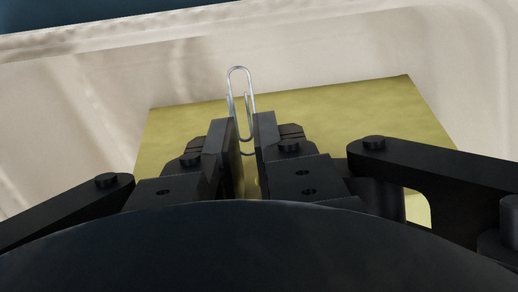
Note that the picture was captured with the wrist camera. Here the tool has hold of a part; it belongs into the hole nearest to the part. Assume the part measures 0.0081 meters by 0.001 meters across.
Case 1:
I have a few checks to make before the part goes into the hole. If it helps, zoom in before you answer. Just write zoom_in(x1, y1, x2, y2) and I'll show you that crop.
zoom_in(150, 70, 300, 220)
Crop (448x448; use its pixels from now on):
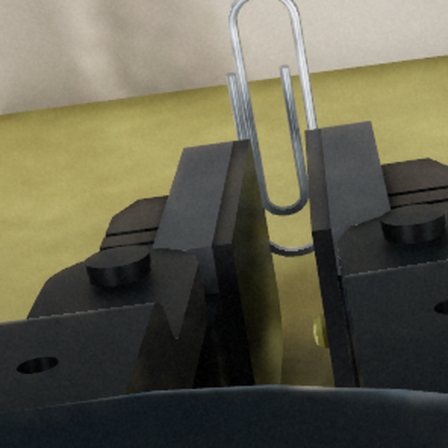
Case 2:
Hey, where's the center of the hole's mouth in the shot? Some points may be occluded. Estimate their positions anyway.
(377, 323)
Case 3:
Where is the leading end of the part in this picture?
(298, 255)
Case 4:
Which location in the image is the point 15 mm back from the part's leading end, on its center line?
(277, 128)
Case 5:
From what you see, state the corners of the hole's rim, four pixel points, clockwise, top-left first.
(312, 315), (438, 298), (444, 332), (314, 349)
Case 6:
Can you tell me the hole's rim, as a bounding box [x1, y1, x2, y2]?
[312, 298, 444, 349]
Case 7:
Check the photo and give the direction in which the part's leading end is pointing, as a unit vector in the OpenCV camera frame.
[0.13, 0.85, 0.52]
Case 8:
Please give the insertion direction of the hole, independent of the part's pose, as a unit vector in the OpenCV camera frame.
[0.12, 0.85, 0.51]
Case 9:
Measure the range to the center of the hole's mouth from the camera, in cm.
18.0 cm
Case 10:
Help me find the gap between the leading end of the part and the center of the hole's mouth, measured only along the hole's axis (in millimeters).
8.2
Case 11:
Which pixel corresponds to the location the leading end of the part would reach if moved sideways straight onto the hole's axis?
(368, 257)
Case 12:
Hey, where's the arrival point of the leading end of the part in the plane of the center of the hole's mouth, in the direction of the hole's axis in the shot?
(308, 321)
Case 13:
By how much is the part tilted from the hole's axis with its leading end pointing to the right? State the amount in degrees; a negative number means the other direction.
0
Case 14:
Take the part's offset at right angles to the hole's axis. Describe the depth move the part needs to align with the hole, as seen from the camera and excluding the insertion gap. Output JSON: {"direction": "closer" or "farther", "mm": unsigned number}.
{"direction": "closer", "mm": 2.3}
